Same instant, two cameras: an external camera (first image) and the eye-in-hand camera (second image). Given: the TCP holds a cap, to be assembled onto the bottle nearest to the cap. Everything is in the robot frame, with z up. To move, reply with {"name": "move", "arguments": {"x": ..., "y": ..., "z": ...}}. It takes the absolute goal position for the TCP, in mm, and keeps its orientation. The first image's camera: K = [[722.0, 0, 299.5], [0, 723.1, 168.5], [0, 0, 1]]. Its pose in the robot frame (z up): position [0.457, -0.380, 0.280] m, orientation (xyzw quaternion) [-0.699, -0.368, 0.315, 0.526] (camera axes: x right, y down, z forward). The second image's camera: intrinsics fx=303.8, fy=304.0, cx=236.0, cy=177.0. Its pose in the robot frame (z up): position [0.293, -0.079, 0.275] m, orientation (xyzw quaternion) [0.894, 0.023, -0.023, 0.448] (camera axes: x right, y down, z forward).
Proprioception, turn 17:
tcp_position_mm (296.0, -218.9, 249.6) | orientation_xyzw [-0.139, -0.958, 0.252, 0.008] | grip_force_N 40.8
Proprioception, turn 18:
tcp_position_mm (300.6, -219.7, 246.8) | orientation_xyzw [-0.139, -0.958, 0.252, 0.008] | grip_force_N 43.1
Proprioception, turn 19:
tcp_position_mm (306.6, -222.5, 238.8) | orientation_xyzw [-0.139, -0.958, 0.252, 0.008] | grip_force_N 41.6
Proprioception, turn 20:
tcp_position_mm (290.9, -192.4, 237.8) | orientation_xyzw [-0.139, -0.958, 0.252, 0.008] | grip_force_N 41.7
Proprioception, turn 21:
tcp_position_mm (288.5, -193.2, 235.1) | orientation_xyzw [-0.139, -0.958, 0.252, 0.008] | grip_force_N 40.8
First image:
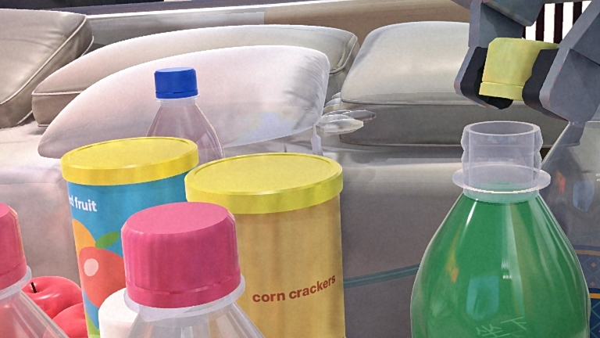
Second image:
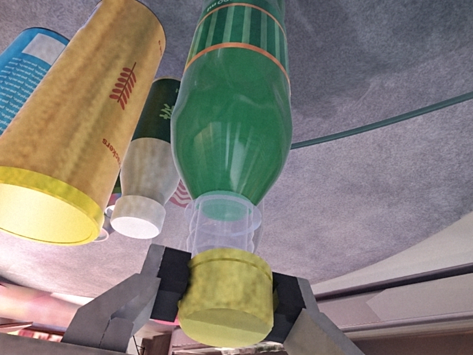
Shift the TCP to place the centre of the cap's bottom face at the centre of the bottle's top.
{"name": "move", "arguments": {"x": 283.9, "y": -199.5, "z": 226.1}}

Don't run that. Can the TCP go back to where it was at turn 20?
{"name": "move", "arguments": {"x": 290.9, "y": -192.4, "z": 237.8}}
